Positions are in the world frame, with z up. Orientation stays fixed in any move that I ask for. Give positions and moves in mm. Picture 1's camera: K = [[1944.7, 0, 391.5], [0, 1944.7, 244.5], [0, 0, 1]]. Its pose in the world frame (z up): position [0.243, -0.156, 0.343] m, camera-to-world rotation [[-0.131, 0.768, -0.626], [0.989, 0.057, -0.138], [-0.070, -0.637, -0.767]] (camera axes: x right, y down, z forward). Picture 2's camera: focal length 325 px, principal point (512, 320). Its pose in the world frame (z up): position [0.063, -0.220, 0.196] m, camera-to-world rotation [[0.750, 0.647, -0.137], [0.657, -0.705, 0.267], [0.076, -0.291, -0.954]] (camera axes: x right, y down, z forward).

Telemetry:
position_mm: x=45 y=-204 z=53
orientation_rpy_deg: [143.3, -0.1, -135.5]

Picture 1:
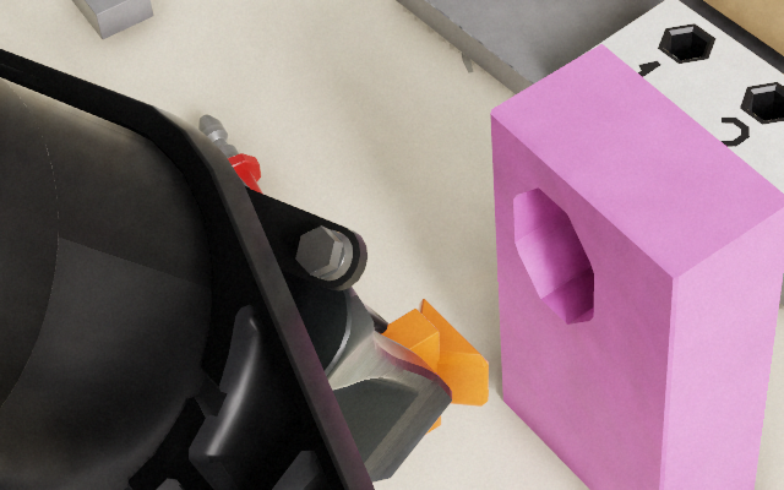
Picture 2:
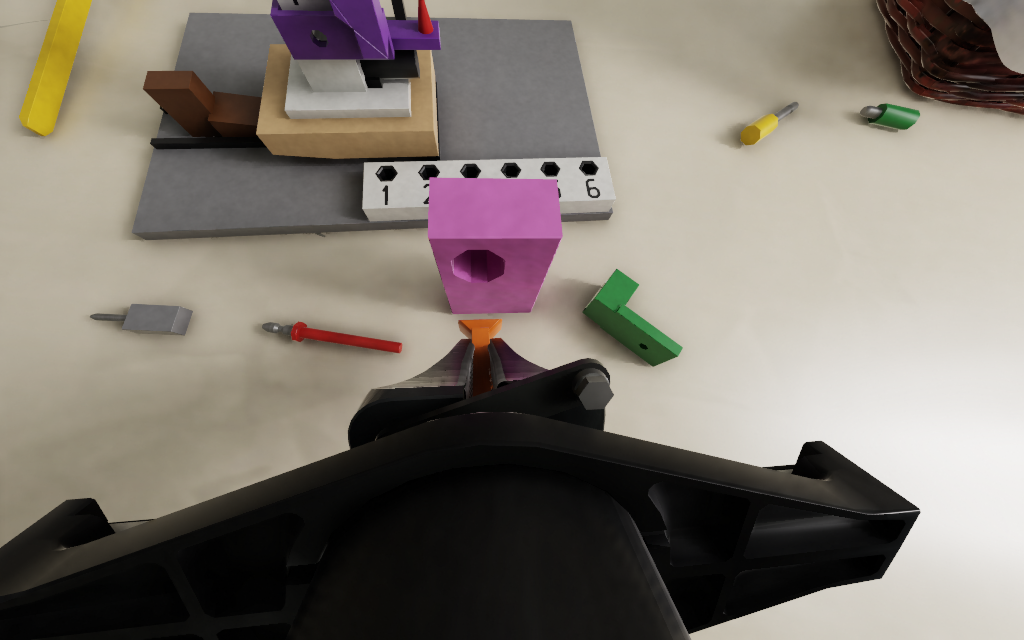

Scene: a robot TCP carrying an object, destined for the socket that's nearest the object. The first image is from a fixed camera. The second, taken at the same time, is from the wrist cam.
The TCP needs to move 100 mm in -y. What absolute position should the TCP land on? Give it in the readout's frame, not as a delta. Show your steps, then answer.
Now at x=45 y=-204 z=53
Move by x=0 y=-100 z=0
x: 45 + 0 = 45
y: -204 - 100 = -304
z: 53 + 0 = 53
=> x=45 y=-304 z=53
